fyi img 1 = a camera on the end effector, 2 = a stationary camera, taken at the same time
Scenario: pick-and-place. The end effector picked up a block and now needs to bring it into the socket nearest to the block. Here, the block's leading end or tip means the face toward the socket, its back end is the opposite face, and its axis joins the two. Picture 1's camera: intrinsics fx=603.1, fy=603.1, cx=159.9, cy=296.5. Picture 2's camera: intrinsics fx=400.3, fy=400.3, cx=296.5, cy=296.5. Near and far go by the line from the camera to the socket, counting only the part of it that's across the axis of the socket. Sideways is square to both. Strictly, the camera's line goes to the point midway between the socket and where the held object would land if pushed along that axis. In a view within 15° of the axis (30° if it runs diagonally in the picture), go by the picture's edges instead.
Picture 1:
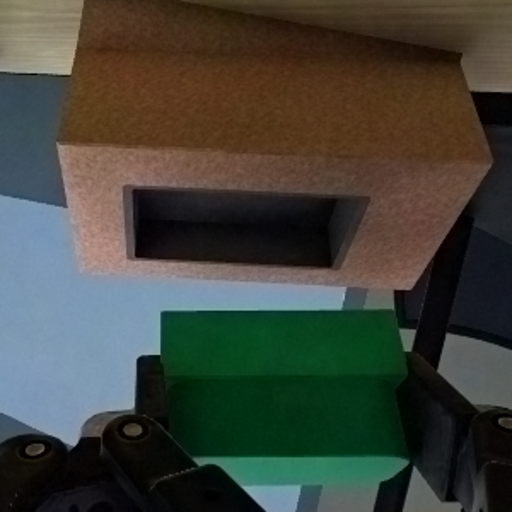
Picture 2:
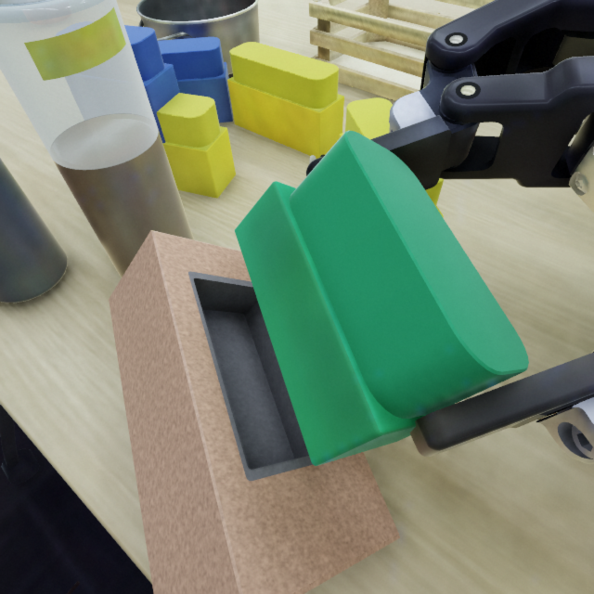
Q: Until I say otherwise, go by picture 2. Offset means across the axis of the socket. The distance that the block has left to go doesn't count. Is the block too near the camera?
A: Yes
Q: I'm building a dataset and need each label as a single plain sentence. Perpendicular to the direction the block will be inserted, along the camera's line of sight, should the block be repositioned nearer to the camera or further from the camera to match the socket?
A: It should be repositioned further from the camera.
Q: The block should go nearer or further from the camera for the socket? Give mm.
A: Further, 11.9 mm.
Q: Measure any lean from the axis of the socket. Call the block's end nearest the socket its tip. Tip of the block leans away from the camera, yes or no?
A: Yes
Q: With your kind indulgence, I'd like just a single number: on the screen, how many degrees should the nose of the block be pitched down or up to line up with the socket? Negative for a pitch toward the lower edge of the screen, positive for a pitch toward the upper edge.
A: -2°
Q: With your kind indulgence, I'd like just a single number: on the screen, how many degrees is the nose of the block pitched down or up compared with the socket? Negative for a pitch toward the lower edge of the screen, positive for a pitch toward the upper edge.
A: +2°
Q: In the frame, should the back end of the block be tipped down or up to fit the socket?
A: up
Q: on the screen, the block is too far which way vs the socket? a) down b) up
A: a
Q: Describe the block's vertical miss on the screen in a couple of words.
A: Too far down
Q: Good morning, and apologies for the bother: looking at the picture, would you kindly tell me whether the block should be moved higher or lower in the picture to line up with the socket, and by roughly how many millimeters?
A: Higher, by 3.8 mm
